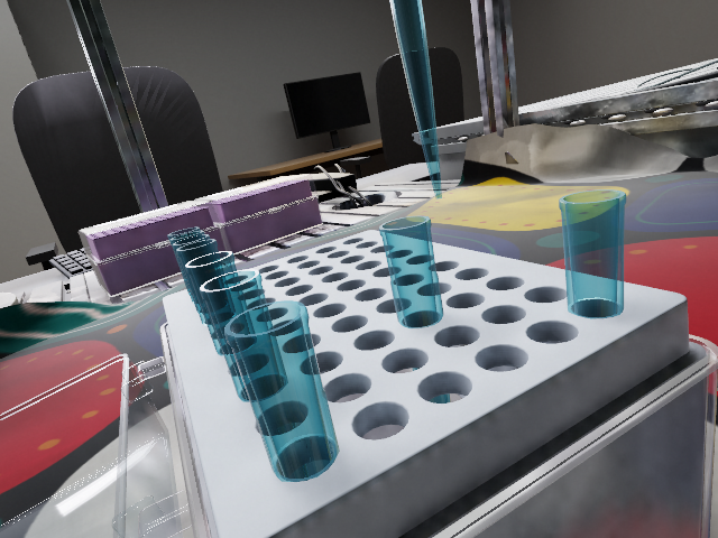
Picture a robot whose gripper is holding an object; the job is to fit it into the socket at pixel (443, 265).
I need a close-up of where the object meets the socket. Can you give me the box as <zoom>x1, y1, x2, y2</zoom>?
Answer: <zoom>320, 90, 560, 330</zoom>
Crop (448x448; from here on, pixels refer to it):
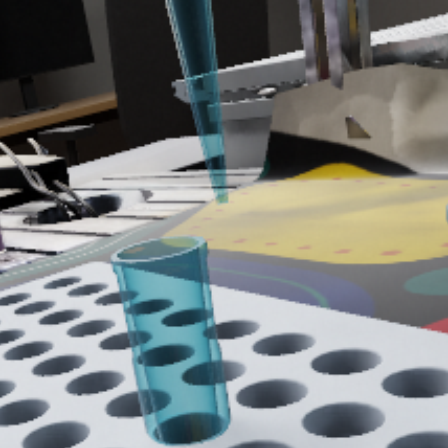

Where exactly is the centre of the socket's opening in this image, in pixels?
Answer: [231, 329]

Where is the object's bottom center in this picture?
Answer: [222, 202]

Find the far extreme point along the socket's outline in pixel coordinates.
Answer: [230, 320]

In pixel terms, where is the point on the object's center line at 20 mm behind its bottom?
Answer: [196, 49]

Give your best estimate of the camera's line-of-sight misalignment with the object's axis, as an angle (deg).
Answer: 80°

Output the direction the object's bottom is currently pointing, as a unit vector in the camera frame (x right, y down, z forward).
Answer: [0.22, 0.93, 0.29]

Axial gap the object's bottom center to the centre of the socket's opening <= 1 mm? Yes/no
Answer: No

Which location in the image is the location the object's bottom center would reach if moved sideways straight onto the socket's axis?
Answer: [212, 212]

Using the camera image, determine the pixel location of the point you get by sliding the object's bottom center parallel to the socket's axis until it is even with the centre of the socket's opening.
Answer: [240, 315]

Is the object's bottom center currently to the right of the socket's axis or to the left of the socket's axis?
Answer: Right

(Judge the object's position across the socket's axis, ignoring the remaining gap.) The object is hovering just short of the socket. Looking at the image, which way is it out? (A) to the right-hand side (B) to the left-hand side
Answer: A

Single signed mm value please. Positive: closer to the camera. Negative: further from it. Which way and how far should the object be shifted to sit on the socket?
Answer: 5

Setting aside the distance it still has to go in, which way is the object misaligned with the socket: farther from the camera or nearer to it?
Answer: Farther

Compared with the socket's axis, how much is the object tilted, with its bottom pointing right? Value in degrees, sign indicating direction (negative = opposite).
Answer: 0

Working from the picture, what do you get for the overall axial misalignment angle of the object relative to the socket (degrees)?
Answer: 1°
